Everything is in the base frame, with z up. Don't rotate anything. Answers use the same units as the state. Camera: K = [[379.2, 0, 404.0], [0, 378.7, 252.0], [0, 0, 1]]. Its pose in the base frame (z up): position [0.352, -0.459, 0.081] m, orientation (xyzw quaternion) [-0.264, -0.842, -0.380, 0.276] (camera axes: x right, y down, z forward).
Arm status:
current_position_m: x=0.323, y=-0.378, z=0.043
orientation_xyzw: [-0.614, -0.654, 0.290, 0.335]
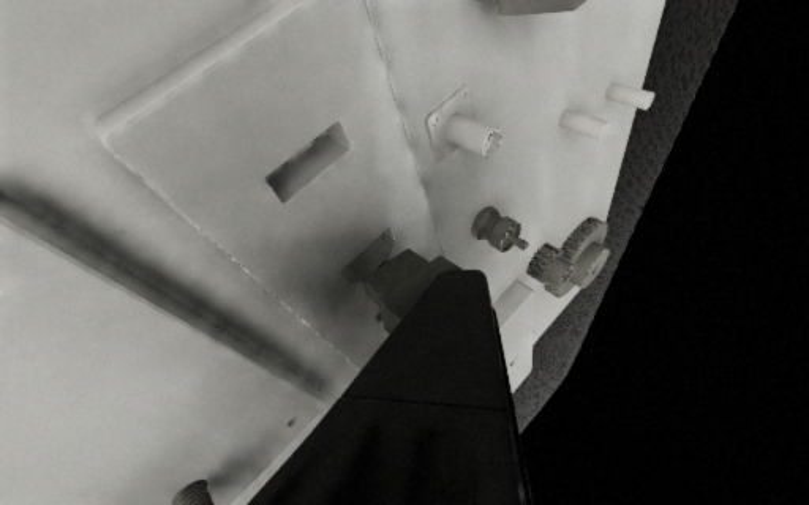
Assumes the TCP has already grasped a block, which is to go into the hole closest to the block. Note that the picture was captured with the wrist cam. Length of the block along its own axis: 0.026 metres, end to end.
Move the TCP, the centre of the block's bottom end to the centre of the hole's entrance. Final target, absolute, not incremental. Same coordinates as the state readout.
x=0.323, y=-0.378, z=0.035
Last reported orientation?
[-0.614, -0.654, 0.290, 0.335]
